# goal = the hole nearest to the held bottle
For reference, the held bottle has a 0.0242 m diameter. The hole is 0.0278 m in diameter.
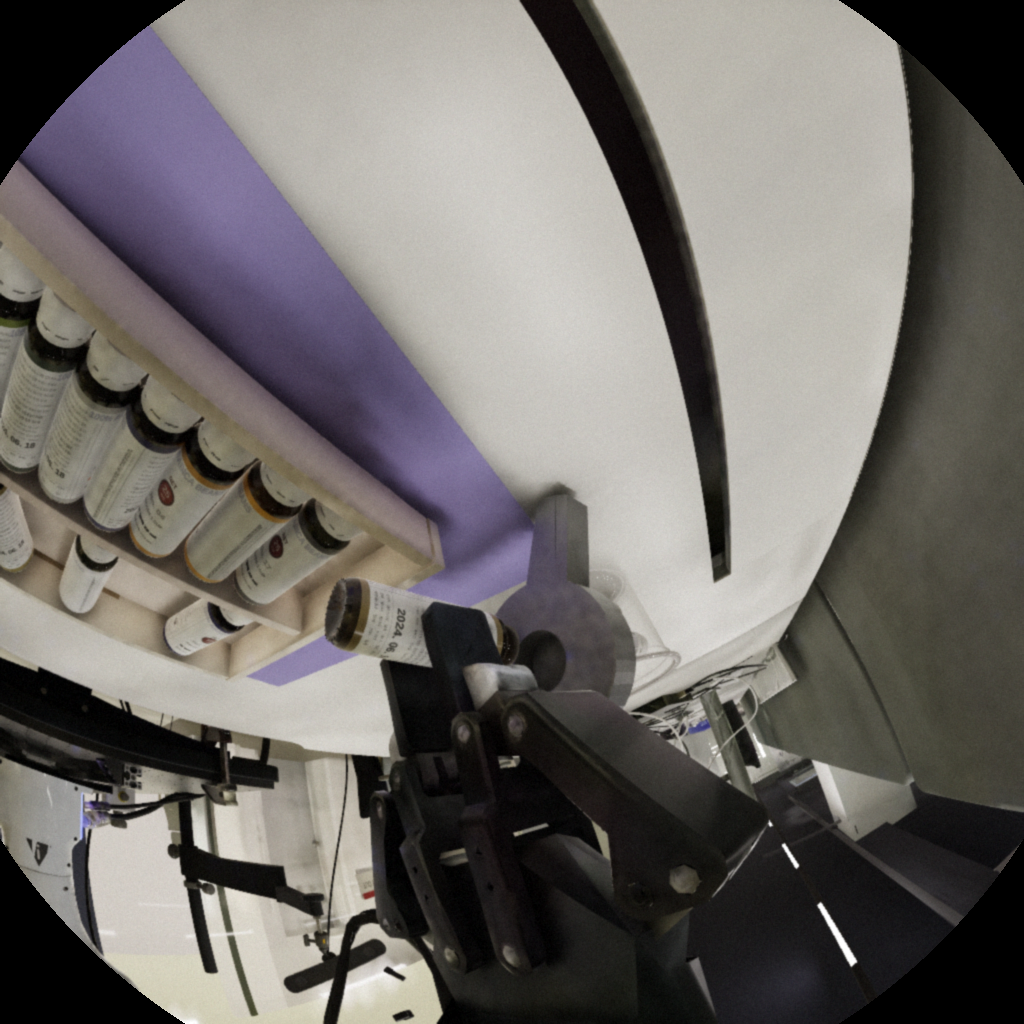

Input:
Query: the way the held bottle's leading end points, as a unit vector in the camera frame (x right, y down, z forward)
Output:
[0.74, 0.33, 0.58]
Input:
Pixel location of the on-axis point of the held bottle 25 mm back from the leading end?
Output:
(452, 637)
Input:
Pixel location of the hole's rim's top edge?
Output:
(542, 629)
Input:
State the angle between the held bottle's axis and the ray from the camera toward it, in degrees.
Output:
49.8
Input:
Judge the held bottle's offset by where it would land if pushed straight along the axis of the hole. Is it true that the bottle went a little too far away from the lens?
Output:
Yes
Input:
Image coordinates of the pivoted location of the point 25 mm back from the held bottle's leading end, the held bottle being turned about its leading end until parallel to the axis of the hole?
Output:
(455, 640)
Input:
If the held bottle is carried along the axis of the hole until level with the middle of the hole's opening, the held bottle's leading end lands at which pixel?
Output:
(532, 650)
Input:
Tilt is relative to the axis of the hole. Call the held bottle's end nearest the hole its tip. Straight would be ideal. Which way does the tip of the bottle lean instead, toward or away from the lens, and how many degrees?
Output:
Toward the lens, 5.3°
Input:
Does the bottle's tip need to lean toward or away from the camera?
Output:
It needs to lean away from the camera.
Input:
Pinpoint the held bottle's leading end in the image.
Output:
(503, 647)
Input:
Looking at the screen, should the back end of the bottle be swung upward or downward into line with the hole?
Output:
downward
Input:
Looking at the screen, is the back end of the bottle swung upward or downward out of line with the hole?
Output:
upward
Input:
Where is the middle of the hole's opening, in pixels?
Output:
(539, 662)
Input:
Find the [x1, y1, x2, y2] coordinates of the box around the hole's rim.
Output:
[514, 630, 566, 694]
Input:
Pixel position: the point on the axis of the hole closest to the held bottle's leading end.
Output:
(510, 659)
